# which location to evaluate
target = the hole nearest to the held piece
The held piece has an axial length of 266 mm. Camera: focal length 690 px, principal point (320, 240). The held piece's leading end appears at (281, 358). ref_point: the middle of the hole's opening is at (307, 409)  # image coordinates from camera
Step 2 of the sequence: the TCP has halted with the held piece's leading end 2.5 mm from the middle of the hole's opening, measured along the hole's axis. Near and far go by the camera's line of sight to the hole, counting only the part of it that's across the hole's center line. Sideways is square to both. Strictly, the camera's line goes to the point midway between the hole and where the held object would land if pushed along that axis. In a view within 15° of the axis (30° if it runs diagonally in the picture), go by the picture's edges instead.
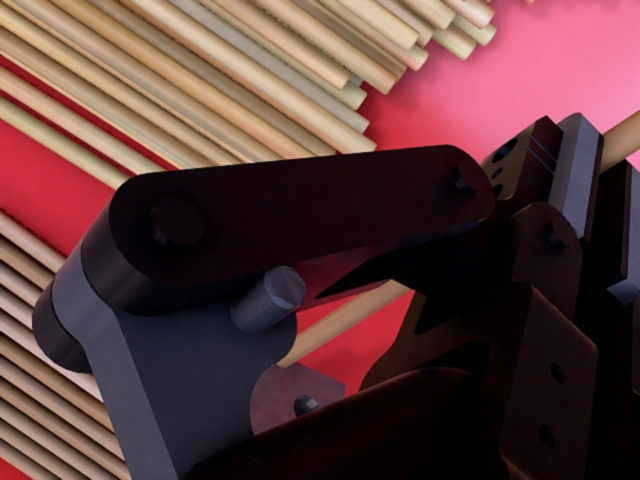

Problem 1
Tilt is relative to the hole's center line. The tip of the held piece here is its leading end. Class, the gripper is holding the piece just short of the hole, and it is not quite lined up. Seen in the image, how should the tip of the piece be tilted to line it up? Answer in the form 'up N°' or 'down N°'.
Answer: down 5°
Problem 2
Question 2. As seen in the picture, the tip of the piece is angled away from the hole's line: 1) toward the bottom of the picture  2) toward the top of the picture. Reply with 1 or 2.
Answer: 2
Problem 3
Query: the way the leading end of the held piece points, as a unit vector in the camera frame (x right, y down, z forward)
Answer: [-0.57, 0.46, 0.68]
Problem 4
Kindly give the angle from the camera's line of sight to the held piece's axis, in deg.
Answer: 39 degrees
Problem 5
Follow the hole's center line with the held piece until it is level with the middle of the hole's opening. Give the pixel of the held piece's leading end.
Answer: (277, 361)
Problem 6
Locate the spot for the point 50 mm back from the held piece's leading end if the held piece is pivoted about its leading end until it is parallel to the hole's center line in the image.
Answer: (371, 283)
